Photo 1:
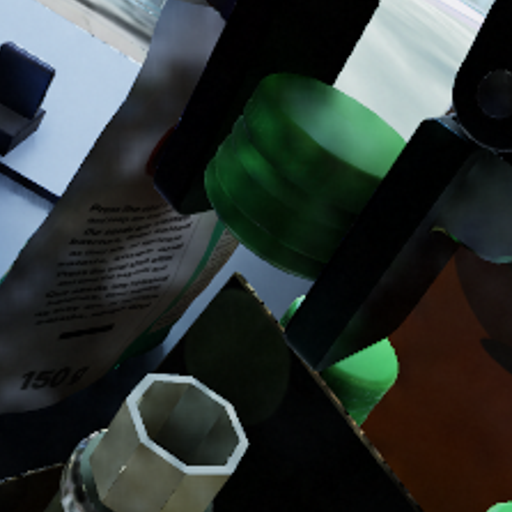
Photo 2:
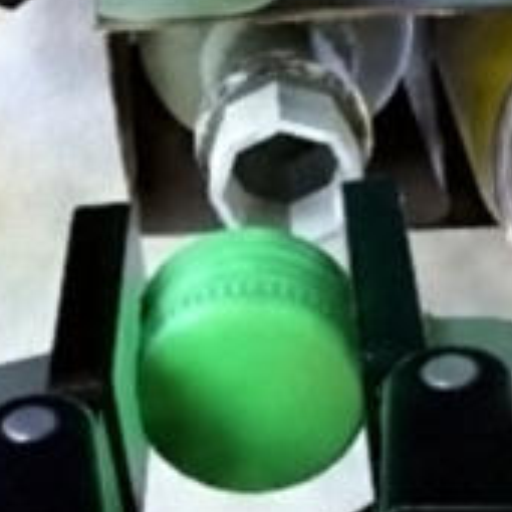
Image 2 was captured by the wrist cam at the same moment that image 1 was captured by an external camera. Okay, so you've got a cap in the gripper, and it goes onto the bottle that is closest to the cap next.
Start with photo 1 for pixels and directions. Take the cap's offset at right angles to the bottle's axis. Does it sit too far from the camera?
Yes.
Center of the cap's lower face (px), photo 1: (282, 225)
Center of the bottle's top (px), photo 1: (190, 421)
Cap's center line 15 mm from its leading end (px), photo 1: (339, 138)
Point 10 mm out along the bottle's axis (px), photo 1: (220, 377)
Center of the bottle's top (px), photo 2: (287, 189)
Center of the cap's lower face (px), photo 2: (250, 321)
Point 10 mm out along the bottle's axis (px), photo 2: (289, 222)
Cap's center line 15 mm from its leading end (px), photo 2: (252, 393)
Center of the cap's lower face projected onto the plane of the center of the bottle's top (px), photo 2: (247, 190)
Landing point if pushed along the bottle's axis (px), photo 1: (170, 395)
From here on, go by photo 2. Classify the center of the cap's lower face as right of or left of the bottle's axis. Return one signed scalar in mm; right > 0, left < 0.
-5.3
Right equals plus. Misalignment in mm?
-5.3 mm
